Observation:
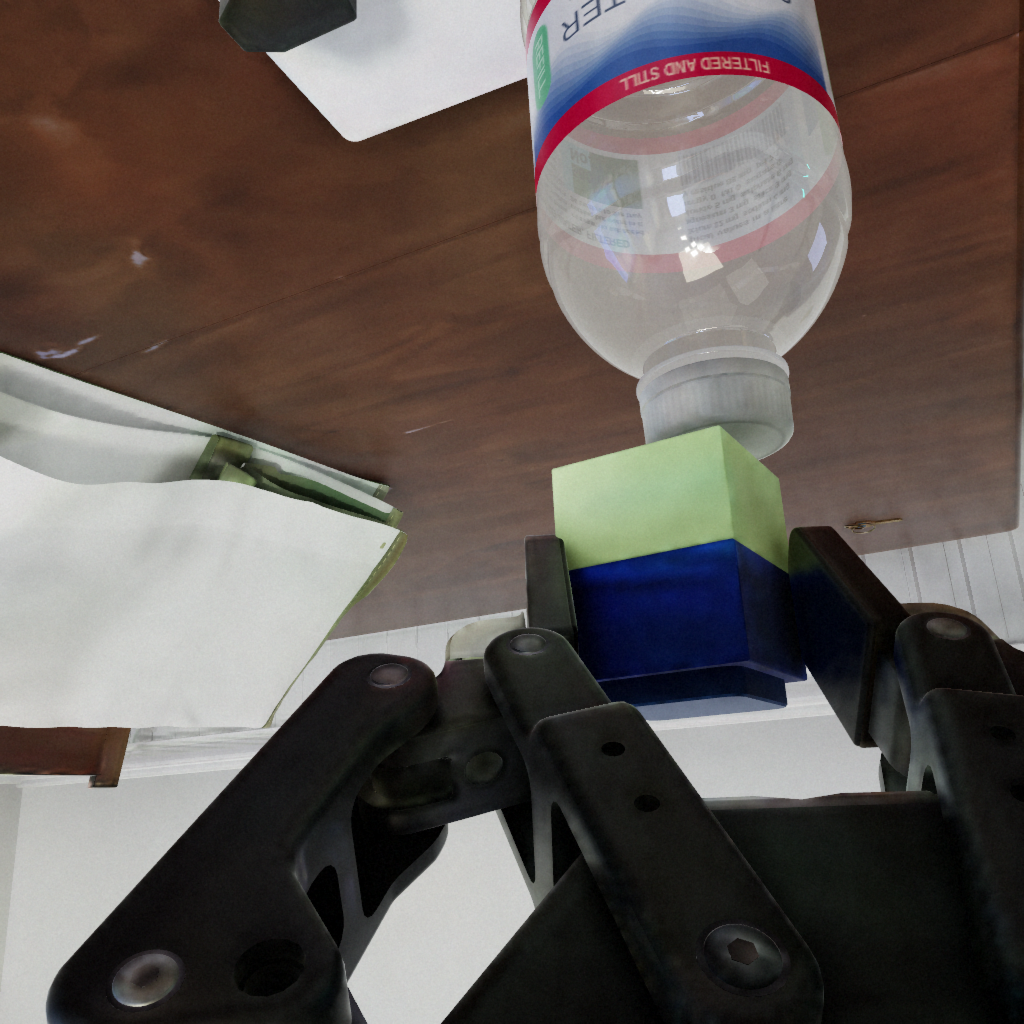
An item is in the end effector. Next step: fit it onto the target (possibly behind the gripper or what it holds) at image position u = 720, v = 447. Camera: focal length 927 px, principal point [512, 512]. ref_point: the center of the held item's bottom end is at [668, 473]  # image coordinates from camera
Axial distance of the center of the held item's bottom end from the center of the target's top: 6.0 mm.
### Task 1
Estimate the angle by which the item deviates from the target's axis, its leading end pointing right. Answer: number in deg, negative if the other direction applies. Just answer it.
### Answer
0.5
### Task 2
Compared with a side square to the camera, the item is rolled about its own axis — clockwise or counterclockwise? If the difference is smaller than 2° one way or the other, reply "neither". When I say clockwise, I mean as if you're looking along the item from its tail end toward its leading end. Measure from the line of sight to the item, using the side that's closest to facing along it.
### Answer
counterclockwise
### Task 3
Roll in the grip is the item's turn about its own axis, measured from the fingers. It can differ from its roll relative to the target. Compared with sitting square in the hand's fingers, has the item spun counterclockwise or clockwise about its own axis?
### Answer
counterclockwise
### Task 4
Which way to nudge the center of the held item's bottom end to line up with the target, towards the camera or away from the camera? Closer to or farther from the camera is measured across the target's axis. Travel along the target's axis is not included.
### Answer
away
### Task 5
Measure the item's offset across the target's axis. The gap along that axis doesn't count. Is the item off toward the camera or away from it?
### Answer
toward
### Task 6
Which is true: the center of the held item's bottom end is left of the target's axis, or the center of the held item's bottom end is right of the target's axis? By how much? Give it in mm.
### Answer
left, 10 mm
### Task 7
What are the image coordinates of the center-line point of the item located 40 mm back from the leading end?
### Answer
[690, 691]
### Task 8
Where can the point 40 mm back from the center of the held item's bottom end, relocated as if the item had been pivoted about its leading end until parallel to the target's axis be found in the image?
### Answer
[692, 691]
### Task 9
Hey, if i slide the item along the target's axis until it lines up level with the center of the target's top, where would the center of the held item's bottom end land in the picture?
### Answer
[664, 443]
